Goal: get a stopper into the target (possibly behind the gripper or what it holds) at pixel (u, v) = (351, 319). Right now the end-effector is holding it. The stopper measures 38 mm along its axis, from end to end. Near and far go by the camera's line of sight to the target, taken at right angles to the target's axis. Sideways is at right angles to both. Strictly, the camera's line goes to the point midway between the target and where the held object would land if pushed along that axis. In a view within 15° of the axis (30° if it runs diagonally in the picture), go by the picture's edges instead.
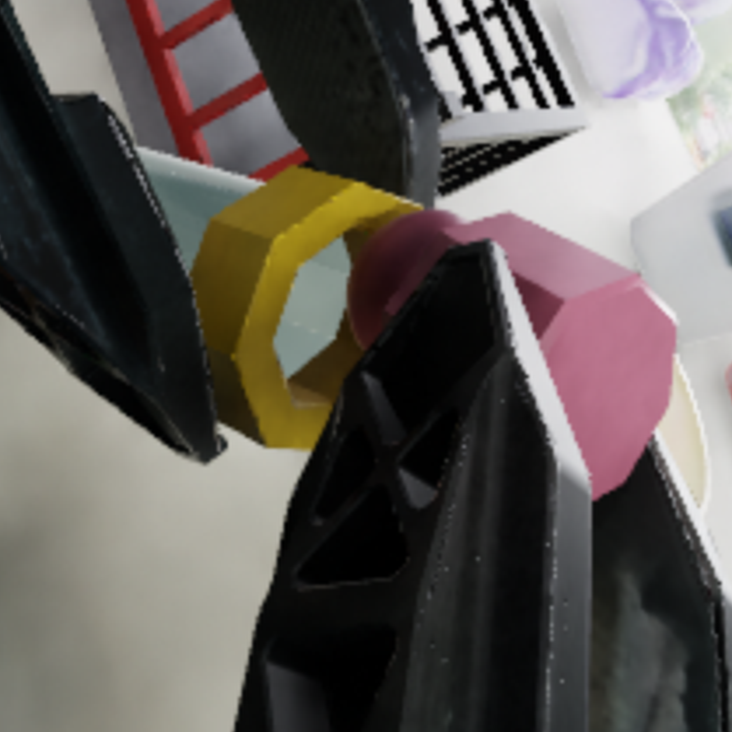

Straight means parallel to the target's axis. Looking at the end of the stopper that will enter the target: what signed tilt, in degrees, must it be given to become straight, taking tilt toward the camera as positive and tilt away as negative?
5°
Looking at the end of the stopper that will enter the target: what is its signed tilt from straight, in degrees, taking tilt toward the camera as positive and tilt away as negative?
-5°
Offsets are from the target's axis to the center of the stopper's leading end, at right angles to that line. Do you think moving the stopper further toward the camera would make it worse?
No
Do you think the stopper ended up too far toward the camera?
No
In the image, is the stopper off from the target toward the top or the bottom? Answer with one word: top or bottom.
top
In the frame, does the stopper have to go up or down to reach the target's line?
It has to go down in the frame.
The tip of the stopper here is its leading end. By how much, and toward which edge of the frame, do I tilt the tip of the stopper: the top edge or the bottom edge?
9° toward the bottom edge
